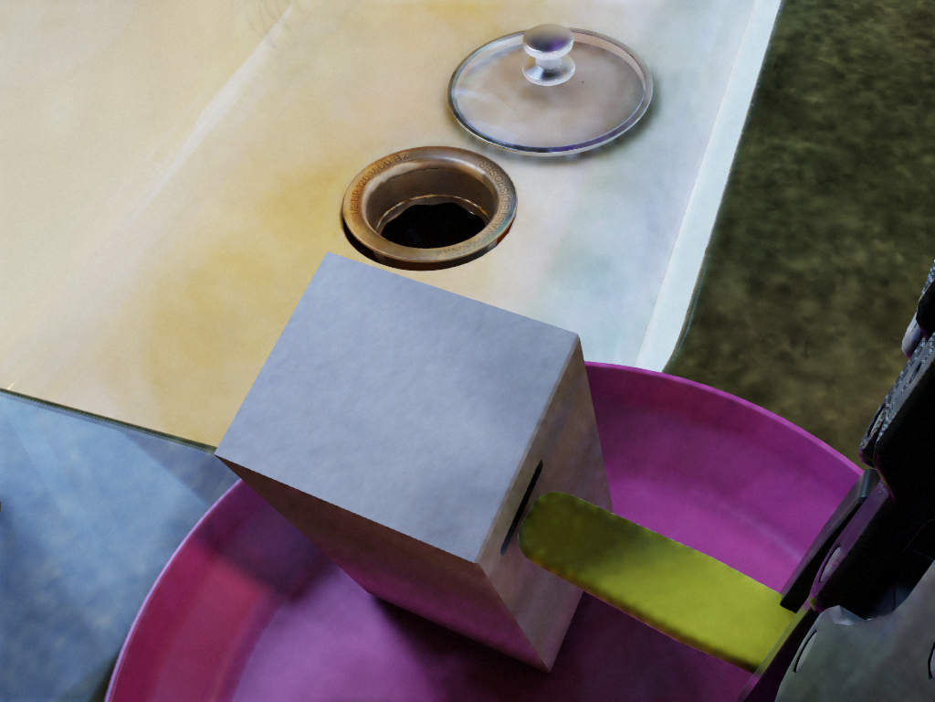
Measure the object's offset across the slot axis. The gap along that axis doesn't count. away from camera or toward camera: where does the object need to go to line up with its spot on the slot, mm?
toward camera, 1.5 mm

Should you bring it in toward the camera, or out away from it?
In toward the camera

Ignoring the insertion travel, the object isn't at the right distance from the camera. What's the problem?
It's too far from the camera.

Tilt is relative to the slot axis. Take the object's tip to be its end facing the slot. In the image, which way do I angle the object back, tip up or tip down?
Tip down

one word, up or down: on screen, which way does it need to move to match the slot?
up

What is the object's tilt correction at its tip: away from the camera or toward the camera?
The tip needs 5° away from the camera.
